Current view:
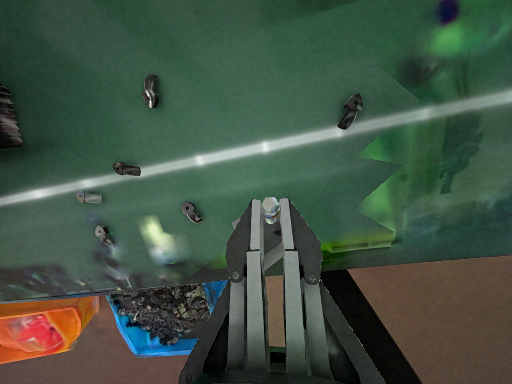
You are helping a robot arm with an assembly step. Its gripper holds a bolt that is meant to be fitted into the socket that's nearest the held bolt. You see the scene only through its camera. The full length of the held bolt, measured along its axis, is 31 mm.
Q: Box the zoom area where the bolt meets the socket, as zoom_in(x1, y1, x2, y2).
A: zoom_in(230, 160, 330, 260)
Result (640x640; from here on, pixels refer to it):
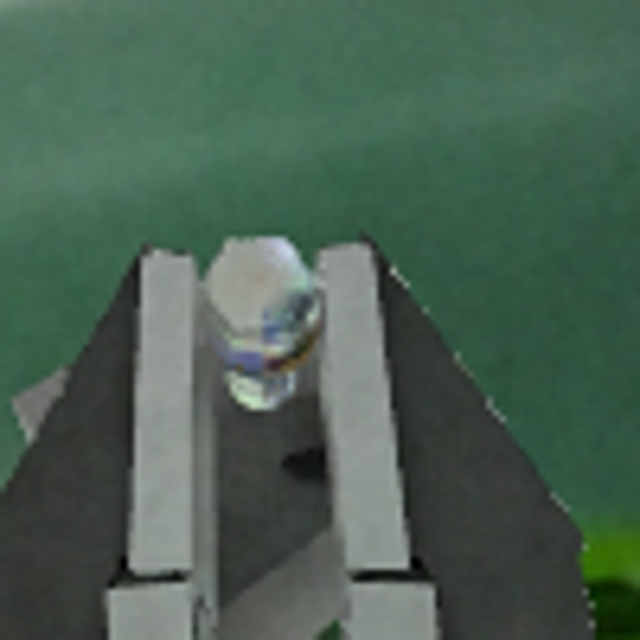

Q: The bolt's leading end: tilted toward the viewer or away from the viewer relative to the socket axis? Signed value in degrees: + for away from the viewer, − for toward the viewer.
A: 11

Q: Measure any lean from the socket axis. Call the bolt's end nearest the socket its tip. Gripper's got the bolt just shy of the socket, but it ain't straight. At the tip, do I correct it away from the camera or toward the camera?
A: Toward
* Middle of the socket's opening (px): [317, 436]
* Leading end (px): [262, 378]
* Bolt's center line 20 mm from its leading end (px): [259, 320]
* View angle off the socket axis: 28°
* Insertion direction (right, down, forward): [0.10, 0.66, 0.74]
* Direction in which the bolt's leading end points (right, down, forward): [0.10, 0.52, 0.85]
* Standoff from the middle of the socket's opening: 17.6 mm
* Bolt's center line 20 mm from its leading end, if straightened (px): [258, 295]
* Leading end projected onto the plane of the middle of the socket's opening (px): [265, 438]
